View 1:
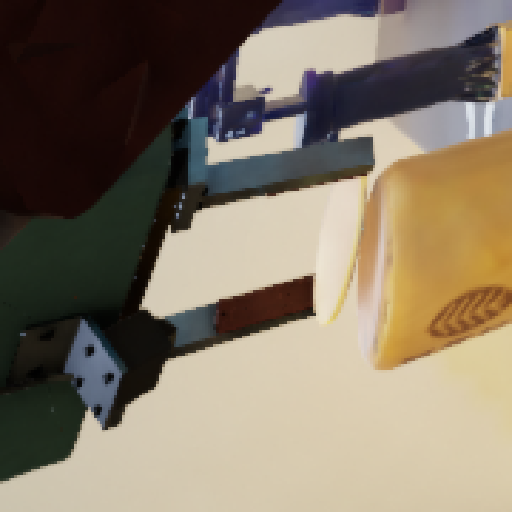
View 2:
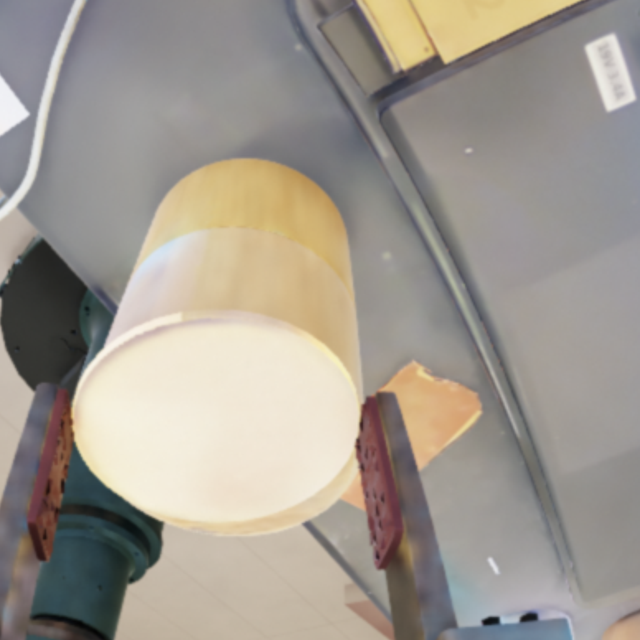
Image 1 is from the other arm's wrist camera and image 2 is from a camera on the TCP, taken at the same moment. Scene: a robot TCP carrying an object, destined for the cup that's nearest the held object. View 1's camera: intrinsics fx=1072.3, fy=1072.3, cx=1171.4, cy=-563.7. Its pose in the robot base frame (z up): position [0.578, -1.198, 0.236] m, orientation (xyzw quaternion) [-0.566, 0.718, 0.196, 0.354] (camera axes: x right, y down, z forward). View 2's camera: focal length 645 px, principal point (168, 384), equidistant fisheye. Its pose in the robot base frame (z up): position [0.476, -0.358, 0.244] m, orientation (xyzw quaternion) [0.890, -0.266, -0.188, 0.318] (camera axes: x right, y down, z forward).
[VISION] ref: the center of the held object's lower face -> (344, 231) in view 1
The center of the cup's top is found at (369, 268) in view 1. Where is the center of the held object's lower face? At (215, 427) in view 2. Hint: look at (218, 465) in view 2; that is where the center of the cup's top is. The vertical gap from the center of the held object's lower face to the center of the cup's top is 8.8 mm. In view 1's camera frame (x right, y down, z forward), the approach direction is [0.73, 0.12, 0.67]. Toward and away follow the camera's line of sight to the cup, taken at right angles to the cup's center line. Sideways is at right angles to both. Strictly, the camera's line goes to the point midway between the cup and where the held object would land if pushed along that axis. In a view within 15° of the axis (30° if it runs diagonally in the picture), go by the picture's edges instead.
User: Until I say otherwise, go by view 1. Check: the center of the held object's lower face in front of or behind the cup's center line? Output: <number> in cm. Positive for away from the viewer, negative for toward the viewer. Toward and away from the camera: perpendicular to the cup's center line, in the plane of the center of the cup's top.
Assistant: 1.66

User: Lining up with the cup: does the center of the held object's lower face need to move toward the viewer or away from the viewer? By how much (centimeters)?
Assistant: 1.66 cm toward

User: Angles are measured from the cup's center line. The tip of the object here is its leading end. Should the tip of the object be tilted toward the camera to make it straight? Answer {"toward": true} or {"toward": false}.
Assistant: {"toward": true}

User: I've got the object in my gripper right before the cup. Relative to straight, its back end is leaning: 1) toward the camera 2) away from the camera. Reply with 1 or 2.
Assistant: 1
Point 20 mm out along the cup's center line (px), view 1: (317, 285)
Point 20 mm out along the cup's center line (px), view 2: (209, 521)
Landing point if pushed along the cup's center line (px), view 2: (219, 403)
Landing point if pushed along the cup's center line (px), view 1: (366, 225)

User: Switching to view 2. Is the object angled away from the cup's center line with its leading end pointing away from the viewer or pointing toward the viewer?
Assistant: Away

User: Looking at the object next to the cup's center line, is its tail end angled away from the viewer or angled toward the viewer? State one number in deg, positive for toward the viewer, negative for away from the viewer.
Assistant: 1.9

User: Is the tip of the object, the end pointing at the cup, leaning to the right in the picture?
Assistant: No

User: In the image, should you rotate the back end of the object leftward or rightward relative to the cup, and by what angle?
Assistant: Leftward, 6.3°
